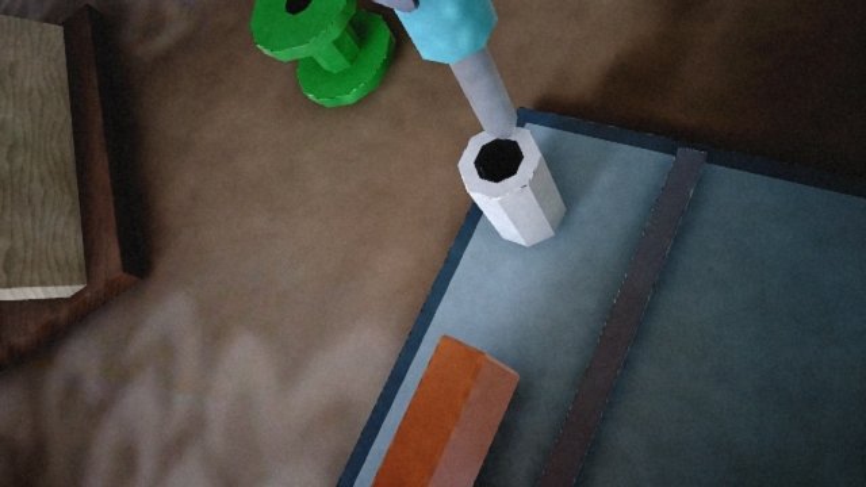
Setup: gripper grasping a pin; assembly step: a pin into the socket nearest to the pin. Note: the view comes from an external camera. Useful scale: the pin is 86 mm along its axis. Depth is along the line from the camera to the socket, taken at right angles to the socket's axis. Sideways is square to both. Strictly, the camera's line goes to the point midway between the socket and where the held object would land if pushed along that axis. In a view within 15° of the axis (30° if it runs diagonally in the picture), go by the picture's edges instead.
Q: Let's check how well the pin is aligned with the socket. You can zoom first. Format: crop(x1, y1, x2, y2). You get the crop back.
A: crop(430, 50, 580, 200)
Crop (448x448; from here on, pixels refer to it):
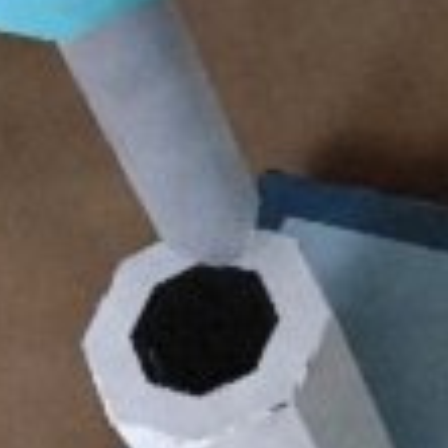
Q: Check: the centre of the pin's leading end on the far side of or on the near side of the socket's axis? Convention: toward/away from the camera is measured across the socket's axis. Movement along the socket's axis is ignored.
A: far side
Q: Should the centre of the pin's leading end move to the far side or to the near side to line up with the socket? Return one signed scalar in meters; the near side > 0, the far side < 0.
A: 0.005
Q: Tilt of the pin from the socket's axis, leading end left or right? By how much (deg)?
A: left, 1.0 deg
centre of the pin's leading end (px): (222,242)
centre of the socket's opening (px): (203,327)
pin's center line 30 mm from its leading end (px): (122,33)
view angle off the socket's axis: 33.5 deg
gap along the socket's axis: 0.003 m
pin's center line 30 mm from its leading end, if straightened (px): (115,35)
